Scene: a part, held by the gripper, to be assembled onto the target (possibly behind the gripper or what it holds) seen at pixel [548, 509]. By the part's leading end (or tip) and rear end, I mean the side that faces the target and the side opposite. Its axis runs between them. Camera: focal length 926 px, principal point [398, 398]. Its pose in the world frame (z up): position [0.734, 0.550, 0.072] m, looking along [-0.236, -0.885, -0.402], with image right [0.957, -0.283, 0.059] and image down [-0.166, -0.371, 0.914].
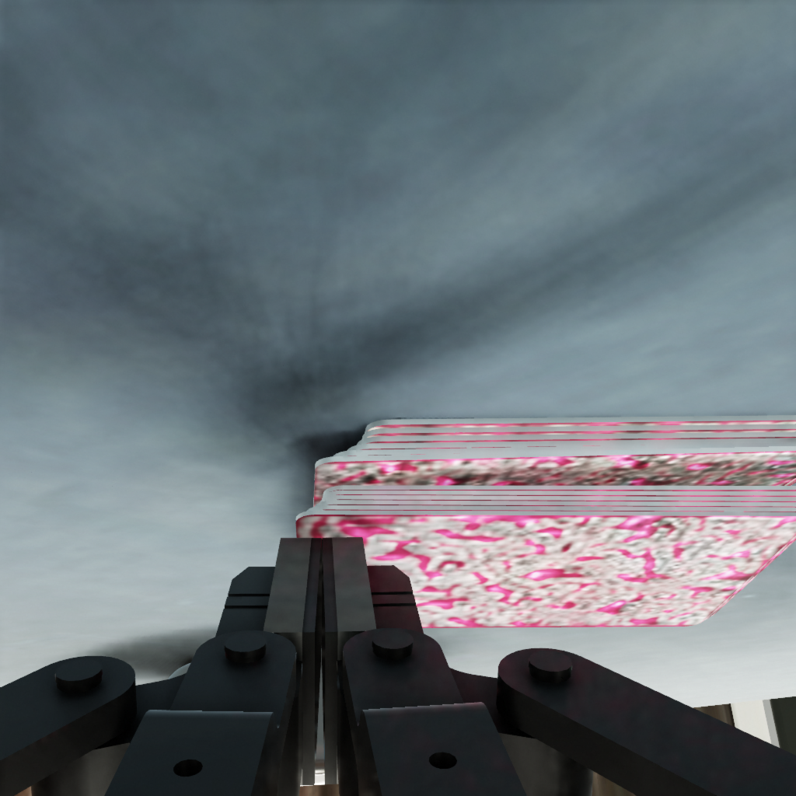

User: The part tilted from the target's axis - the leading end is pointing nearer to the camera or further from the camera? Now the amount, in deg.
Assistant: further, 8°
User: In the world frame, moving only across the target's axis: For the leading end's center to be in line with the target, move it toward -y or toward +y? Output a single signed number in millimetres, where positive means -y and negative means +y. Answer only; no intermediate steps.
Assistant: -4.7
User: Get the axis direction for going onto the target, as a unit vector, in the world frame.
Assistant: [0.00, 0.00, -1.00]
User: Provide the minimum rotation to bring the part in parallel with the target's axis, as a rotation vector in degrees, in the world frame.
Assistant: [8, -1, 0]
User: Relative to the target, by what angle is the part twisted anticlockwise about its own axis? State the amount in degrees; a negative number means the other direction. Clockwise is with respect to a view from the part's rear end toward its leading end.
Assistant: 2
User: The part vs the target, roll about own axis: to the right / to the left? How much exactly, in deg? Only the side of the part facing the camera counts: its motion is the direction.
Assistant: left, 2°
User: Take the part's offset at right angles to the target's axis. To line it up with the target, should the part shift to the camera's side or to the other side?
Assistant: the camera's side
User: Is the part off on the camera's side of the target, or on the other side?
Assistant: the other side
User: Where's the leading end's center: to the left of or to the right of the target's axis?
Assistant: left
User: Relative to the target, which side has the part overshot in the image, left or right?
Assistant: Left
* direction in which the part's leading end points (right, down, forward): [-0.03, -0.85, 0.53]
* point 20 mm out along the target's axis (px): [561, 614]
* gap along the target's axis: 7.5 mm
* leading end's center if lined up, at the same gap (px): [553, 547]
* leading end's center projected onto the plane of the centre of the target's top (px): [545, 516]
